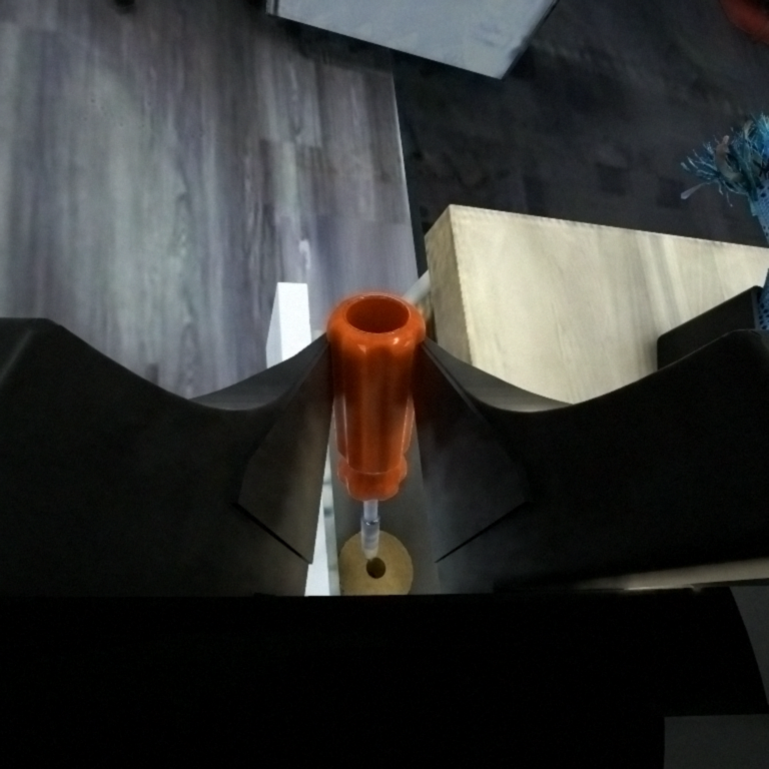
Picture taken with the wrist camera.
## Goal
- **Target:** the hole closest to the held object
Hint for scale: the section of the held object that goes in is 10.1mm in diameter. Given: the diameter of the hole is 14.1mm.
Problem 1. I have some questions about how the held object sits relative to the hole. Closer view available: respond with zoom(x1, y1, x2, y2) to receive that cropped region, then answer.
zoom(290, 510, 400, 620)
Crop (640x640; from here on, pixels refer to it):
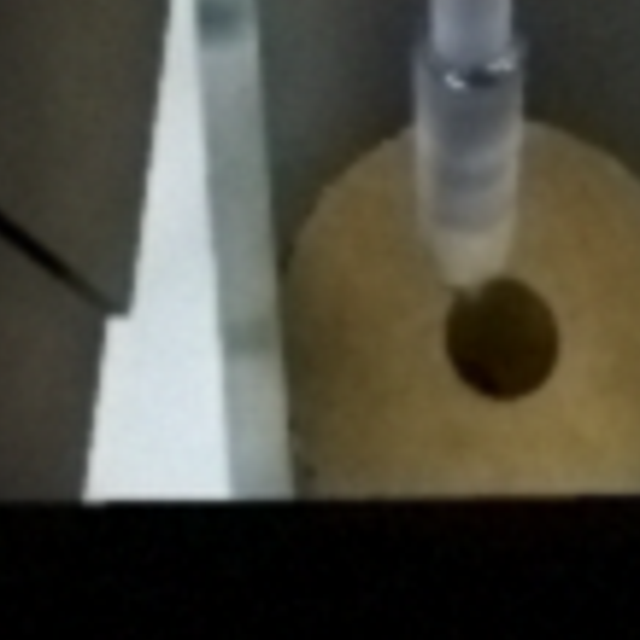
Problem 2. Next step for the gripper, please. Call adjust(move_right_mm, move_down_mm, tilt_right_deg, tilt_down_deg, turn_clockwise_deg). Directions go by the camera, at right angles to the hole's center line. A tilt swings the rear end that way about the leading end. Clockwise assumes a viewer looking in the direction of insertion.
adjust(10.5, -4.4, 12, 0, 0)
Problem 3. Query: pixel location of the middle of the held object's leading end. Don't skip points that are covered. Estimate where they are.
[463, 286]
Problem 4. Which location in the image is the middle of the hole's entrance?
[502, 337]
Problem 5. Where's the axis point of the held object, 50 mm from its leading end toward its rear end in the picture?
[468, 87]
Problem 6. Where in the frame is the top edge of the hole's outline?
[502, 277]
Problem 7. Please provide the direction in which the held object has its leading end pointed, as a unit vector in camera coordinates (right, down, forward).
[-0.04, 0.70, 0.72]
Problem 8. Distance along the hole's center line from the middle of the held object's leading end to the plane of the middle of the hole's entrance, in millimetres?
27 mm
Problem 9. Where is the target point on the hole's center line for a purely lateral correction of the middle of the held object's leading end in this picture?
[557, 254]
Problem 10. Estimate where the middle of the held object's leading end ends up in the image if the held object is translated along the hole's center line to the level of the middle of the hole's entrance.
[414, 368]
